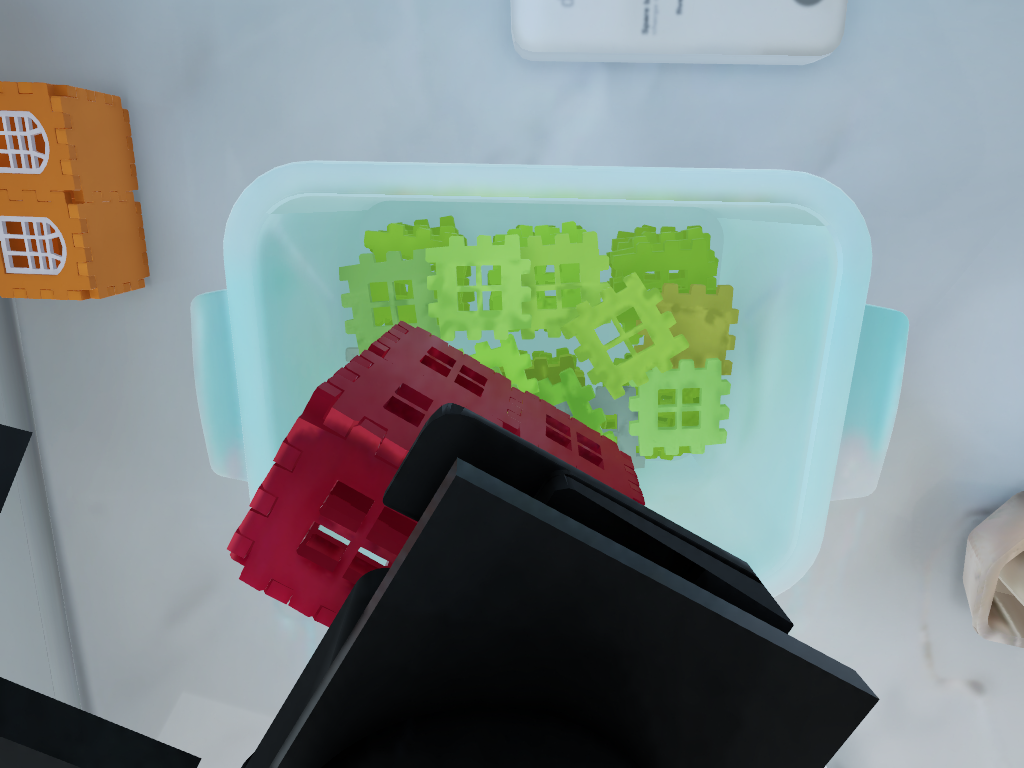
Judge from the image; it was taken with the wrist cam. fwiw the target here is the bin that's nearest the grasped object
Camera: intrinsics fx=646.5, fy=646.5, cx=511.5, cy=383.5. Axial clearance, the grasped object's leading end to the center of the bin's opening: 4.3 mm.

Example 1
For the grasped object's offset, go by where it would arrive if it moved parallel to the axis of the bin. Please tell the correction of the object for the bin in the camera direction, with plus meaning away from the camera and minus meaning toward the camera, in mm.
-14.4 mm
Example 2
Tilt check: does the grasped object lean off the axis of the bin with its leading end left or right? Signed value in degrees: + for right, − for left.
+1.6
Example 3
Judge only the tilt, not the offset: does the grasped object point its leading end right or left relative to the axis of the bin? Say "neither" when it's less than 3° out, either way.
neither
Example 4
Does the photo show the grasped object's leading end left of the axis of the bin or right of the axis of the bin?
left
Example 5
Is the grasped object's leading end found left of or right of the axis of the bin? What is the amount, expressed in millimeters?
20.2 mm left
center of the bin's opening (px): [538, 406]
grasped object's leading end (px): [484, 439]
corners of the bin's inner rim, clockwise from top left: [240, 189], [857, 201], [792, 590], [278, 572]
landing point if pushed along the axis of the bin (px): [485, 435]
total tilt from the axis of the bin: 1.8°
